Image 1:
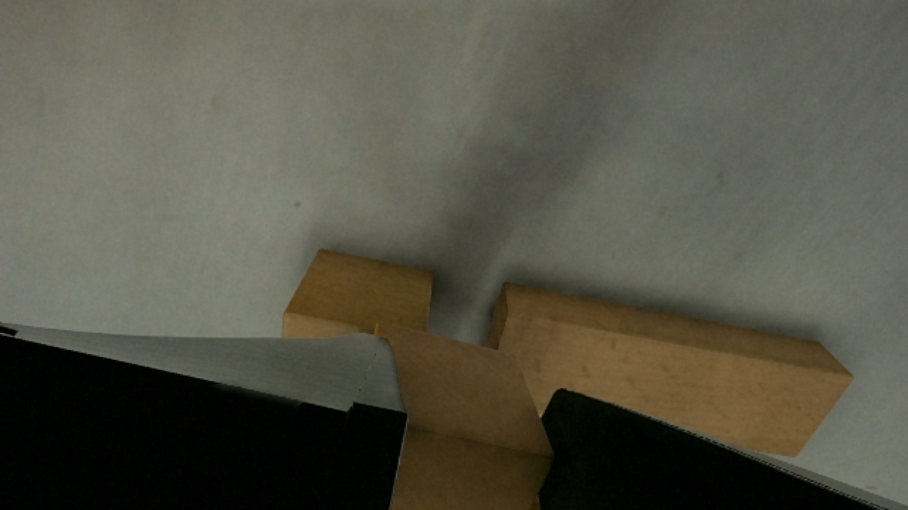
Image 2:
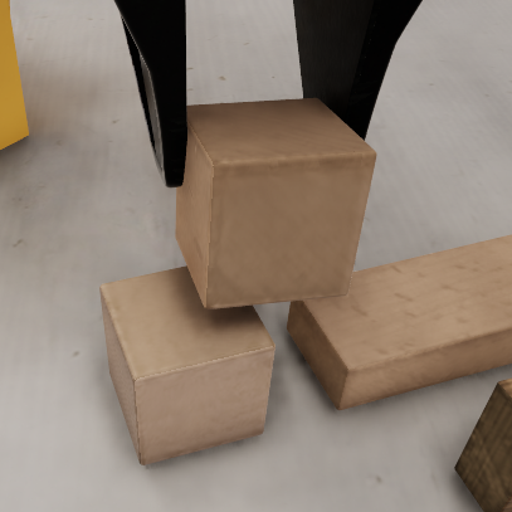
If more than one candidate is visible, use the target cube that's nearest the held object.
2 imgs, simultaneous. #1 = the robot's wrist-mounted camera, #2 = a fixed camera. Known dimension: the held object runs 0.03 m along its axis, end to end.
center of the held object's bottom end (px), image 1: [427, 396]
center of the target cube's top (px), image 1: [346, 380]
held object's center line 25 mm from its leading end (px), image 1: [433, 488]
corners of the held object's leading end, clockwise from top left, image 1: [378, 318], [517, 353], [471, 464], [340, 438]
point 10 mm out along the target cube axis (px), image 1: [336, 414]
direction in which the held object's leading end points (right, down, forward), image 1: [-0.09, -0.35, 0.93]
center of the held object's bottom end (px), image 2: [256, 266]
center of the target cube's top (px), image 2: [183, 312]
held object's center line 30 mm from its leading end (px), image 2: [271, 126]
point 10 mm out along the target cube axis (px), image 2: [183, 276]
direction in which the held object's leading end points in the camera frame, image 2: [0.00, 0.78, 0.62]
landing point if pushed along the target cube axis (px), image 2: [254, 282]
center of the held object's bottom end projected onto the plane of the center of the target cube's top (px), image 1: [429, 381]
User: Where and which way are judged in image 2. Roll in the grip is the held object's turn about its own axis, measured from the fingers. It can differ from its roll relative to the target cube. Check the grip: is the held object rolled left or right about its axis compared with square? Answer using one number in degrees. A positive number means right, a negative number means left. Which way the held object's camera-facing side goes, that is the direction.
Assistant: -1
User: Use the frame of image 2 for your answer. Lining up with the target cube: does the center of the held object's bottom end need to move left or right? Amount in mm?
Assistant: left, 14.9 mm
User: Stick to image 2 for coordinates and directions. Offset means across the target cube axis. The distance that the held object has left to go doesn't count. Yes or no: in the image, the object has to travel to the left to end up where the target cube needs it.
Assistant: Yes
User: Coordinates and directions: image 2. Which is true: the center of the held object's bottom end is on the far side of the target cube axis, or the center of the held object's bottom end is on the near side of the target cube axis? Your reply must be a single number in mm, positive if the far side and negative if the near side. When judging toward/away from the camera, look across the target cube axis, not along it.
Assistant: 10.3
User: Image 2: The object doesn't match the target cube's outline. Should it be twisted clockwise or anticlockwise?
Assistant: anticlockwise
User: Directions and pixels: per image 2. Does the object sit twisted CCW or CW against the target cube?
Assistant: It sits twisted 6° CW.
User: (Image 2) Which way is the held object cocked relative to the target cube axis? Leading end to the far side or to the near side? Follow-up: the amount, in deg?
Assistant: near side, 9°
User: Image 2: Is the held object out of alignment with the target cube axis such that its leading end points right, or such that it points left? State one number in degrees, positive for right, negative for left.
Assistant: -1
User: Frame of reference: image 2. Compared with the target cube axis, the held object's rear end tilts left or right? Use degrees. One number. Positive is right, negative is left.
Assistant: 1
